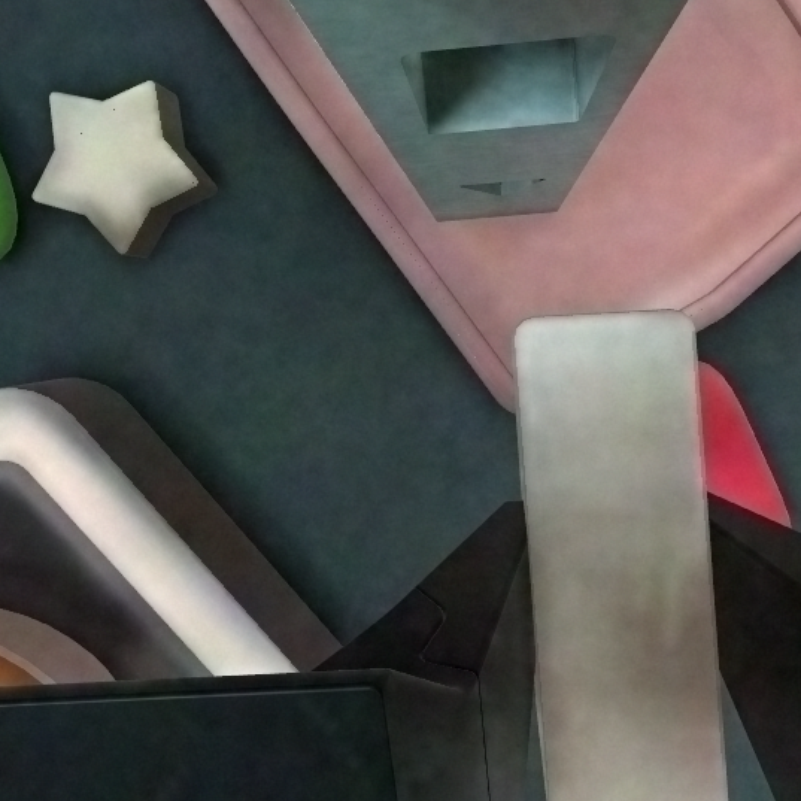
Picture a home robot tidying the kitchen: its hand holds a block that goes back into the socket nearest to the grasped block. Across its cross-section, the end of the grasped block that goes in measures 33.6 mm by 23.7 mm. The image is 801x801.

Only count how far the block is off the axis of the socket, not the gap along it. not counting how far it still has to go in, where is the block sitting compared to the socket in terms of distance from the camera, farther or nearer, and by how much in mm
farther, 7 mm
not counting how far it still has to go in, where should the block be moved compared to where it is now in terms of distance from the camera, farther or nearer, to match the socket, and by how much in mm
nearer, 7 mm
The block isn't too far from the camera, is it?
Yes, it is.
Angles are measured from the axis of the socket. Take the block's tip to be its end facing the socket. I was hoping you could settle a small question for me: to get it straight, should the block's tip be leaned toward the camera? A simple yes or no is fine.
Yes
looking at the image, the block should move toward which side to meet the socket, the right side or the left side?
the left side
